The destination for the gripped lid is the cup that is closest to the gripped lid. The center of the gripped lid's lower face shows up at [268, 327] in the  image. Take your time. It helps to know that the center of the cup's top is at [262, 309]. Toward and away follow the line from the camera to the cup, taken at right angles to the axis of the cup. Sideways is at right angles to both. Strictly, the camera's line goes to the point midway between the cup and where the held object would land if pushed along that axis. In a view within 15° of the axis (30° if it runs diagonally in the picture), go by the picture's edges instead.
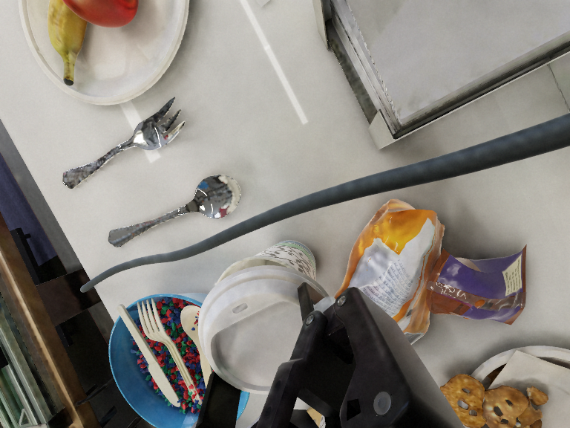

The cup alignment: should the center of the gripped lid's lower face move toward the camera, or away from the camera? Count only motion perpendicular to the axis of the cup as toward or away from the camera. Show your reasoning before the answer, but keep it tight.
Leading end at [268, 327], cup at [262, 309]
Gap along the axis ≈ 40.0 mm
Pushed straight on, it lands at [281, 300]
Its miss has a component of 17.0 px toward the camera
Scale that way ≈ 1.12 px/mm
Offset = 17.0 / 1.12 = 15.2 mm
Answer: away

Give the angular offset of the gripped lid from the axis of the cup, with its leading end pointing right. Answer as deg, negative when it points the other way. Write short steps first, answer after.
Leading end at [268, 327]
10 mm back along its center line: [267, 338]
If it were straight, that would be at [263, 336]
The difference has a component of 4.5 px right
At about 1.61 px/mm, that's 4.5 / 1.61 = 2.8 mm
Its back end leans asin(2.8 / 10) = 16° that way, so its leading end points left
Answer: -16
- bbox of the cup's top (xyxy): [212, 256, 317, 358]
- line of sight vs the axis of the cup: 32°
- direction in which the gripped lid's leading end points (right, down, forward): [-0.04, -0.30, 0.95]
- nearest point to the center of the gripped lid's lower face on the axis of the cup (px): [246, 337]
